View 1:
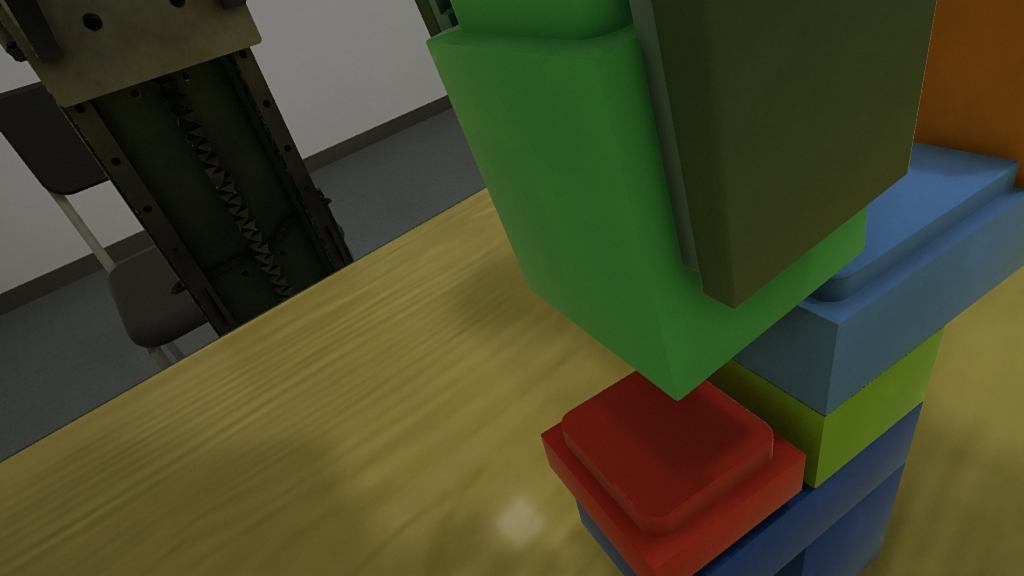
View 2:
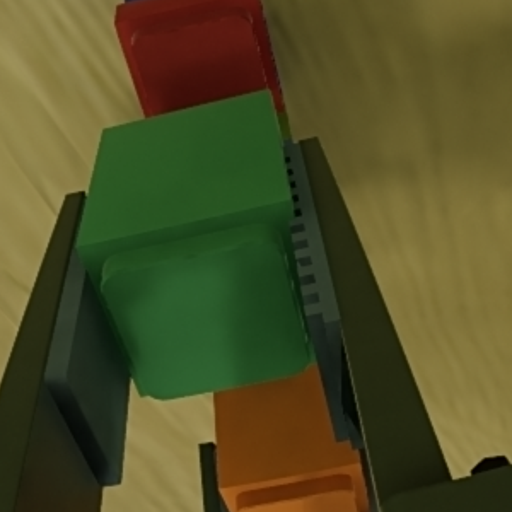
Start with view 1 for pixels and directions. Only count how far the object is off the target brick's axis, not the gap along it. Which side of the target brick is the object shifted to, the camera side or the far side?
The far side, 1.9 mm.
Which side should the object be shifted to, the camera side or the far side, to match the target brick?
The camera side, 1.9 mm.
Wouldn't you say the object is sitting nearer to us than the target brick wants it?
No
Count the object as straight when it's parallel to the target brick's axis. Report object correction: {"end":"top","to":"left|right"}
{"end":"top","to":"right"}
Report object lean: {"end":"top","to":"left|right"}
{"end":"top","to":"left"}
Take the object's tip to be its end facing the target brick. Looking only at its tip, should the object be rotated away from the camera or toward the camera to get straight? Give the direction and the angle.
Toward the camera, 5°
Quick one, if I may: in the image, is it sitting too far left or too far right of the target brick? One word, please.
right
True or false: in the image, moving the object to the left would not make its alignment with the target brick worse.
True
